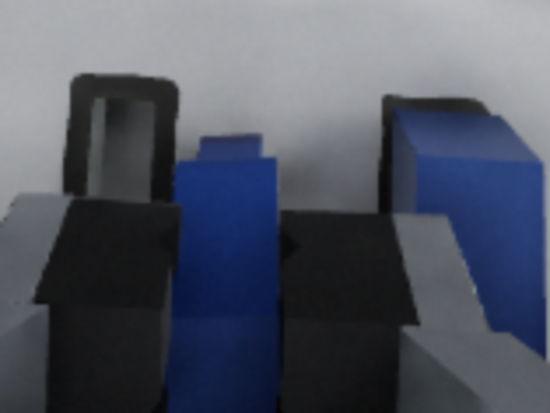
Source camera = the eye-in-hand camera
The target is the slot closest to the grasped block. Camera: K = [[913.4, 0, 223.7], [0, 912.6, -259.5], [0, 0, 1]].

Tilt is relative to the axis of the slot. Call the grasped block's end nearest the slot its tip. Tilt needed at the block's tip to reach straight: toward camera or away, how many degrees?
Away, 5.1°
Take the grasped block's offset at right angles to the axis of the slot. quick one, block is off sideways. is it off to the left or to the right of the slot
to the right
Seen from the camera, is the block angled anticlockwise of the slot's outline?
Yes
